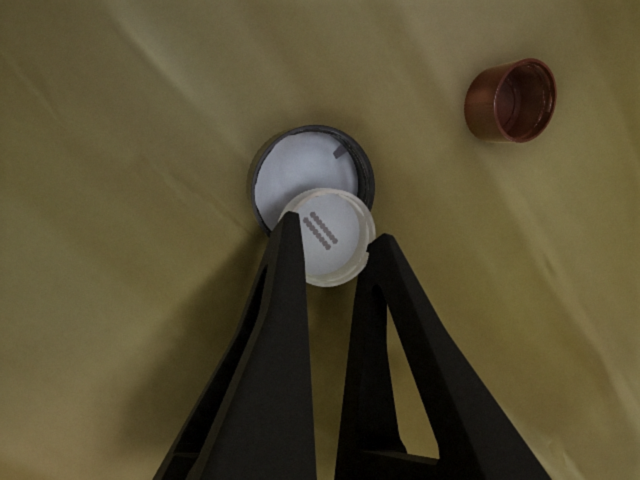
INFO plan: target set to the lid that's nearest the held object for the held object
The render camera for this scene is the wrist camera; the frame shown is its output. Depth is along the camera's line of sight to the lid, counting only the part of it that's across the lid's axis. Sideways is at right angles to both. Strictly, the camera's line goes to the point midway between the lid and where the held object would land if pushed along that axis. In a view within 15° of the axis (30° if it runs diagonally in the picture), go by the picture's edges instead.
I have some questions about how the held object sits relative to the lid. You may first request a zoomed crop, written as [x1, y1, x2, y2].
[110, 60, 450, 400]
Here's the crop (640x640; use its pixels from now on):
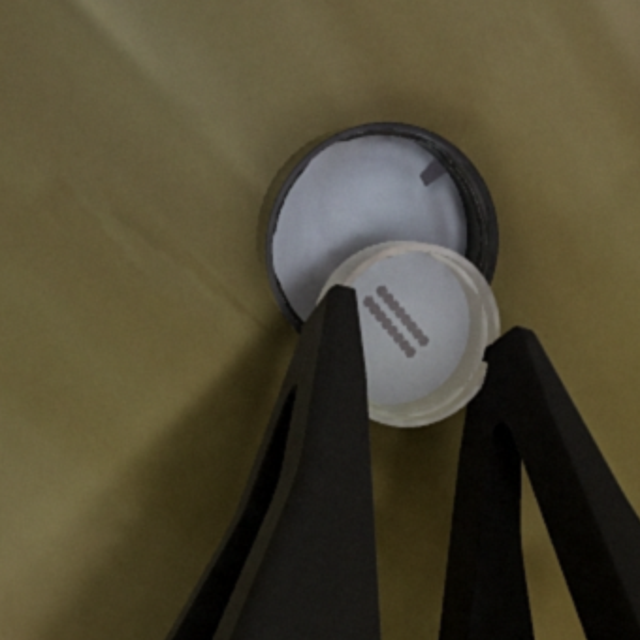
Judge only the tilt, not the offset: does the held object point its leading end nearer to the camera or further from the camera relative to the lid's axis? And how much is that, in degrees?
further, 2.5°
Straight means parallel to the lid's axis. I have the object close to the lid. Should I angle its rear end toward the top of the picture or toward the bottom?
Bottom
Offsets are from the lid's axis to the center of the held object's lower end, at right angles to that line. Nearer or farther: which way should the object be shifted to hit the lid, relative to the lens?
Nearer
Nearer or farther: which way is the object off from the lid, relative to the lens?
Farther
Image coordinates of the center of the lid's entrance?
(388, 250)
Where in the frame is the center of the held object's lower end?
(395, 326)
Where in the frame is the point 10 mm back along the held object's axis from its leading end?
(414, 336)
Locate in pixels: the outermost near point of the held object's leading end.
(322, 284)
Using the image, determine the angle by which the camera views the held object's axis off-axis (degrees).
20.7°
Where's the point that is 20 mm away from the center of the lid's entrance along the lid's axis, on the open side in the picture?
(429, 268)
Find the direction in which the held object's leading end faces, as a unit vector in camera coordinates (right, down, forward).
[-0.32, -0.18, 0.93]
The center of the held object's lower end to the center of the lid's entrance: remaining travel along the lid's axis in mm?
3.6 mm
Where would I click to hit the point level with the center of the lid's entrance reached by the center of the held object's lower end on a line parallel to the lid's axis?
(388, 321)
